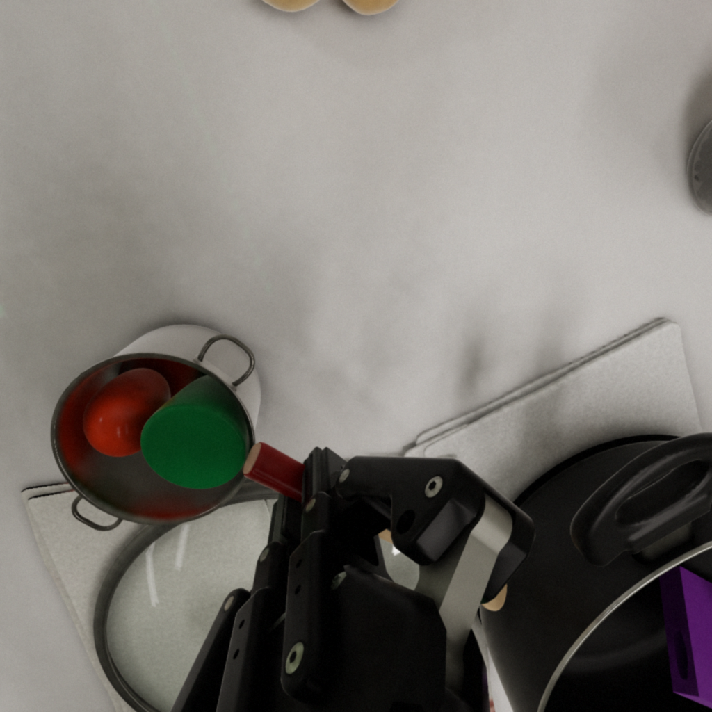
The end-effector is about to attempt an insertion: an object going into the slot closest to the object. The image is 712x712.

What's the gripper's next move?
Tilt the object's back end 13° away from the camera, pivoting on its leading end. Move the object 8.9 mm up in the image and 1.5 mm away from the camera. Then slide it straight in.

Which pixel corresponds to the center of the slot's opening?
x=681, y=653

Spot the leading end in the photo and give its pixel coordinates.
x=504, y=588

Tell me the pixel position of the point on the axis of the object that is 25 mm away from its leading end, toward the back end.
x=480, y=575

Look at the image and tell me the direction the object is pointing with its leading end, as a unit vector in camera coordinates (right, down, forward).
[0.71, 0.53, 0.45]

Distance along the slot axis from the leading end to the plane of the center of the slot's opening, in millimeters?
165.7 mm

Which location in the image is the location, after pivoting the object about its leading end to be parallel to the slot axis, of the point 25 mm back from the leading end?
x=472, y=573

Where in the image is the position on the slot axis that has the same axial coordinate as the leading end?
x=507, y=572

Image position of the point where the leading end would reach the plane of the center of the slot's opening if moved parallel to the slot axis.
x=681, y=668
